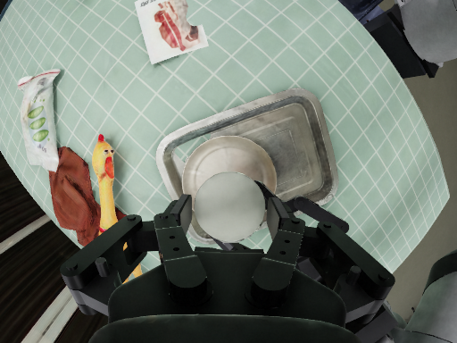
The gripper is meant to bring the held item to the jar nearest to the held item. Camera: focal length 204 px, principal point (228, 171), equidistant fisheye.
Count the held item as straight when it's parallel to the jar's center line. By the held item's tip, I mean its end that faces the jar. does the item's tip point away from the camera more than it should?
yes

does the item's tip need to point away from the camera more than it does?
no

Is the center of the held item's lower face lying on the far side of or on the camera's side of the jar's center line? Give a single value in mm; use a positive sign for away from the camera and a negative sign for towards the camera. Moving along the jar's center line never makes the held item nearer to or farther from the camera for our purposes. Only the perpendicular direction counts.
-15.4

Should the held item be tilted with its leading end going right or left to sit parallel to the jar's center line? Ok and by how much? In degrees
Left, 0.6°

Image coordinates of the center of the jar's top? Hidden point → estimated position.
(230, 219)

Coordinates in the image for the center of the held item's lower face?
(231, 206)

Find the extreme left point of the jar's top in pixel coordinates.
(204, 220)

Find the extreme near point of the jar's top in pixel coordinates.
(229, 194)

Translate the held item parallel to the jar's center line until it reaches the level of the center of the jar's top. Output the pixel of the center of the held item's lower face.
(231, 202)

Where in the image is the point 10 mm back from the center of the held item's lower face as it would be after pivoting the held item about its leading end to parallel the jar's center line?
(232, 211)

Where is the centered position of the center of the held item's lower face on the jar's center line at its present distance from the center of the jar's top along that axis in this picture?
(231, 223)
